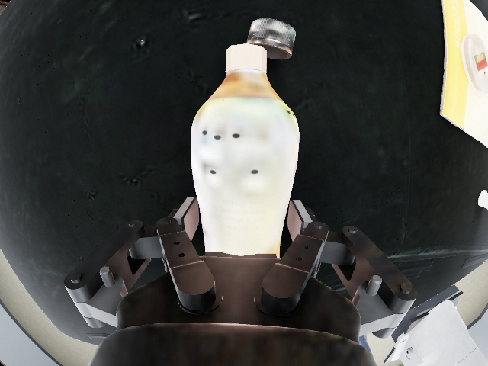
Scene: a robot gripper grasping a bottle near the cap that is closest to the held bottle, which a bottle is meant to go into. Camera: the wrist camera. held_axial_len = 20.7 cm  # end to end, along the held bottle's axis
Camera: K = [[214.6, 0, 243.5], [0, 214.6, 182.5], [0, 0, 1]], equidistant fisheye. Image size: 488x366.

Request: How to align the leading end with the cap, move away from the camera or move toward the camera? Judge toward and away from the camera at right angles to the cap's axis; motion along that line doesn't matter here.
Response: away

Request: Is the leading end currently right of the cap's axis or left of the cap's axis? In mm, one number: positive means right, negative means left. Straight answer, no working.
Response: -14.0

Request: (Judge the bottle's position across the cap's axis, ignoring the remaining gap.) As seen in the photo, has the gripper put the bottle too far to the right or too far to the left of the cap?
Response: It has put it too far to the left.

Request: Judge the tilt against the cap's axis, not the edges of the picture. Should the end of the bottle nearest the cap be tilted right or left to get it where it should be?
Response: right

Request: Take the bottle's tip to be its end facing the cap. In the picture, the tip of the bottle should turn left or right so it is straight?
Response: right

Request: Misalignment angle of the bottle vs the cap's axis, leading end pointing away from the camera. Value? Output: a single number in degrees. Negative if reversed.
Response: +1

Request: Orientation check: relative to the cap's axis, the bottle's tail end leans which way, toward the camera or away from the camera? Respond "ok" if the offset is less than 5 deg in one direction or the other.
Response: ok
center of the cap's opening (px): (268, 51)
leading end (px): (246, 49)
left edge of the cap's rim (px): (248, 47)
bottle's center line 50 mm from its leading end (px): (244, 126)
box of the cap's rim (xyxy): [249, 44, 287, 58]
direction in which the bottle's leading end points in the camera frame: [0.02, -0.95, -0.31]
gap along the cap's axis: 4.8 mm
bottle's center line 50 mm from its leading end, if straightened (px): (229, 125)
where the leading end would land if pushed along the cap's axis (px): (248, 43)
